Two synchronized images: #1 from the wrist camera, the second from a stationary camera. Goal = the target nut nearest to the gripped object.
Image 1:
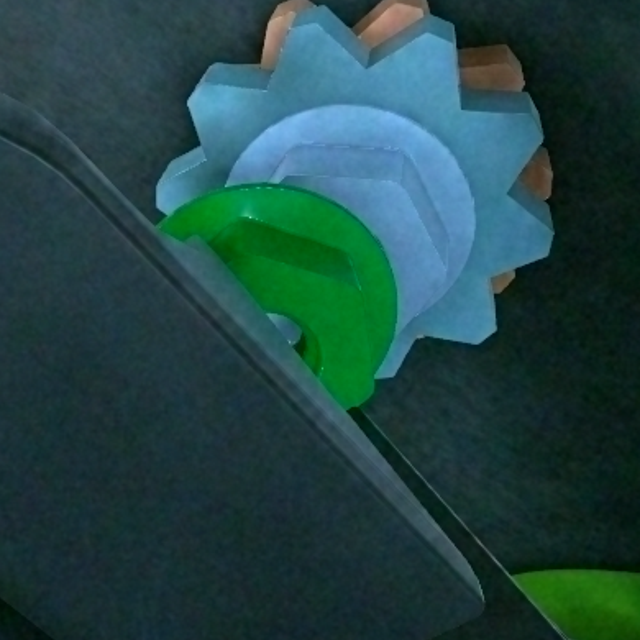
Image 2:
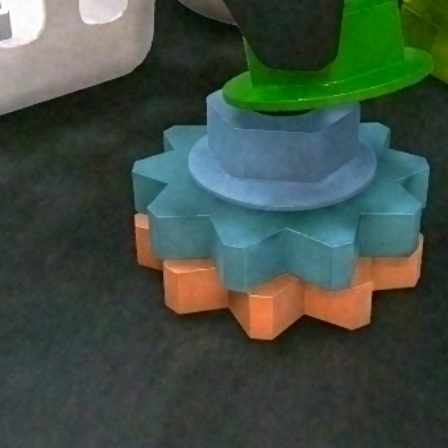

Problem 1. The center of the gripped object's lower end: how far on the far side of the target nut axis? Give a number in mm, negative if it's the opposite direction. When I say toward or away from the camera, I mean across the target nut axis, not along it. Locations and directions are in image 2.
-6.2
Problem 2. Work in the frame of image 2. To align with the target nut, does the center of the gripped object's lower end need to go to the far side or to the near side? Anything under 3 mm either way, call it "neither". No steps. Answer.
far side
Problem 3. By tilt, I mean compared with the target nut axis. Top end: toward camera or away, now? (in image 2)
away
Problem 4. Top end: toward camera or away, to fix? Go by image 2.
toward
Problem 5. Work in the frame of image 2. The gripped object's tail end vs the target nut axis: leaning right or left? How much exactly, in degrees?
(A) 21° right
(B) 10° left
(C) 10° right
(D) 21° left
B
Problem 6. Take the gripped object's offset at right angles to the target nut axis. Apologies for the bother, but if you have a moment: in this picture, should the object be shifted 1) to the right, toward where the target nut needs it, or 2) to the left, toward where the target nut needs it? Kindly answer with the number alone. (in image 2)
2
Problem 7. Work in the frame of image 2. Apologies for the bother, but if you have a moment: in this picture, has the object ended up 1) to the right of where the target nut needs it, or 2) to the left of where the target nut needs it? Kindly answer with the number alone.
1
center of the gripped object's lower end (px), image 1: (257, 311)
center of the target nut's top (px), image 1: (334, 267)
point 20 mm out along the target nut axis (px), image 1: (316, 357)
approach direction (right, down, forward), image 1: [0.23, -0.54, 0.81]
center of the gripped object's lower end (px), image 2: (326, 82)
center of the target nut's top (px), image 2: (282, 100)
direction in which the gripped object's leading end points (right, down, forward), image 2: [0.18, 0.96, 0.23]
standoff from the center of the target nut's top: 6.1 mm
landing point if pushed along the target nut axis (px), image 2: (325, 116)
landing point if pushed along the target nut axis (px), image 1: (264, 287)
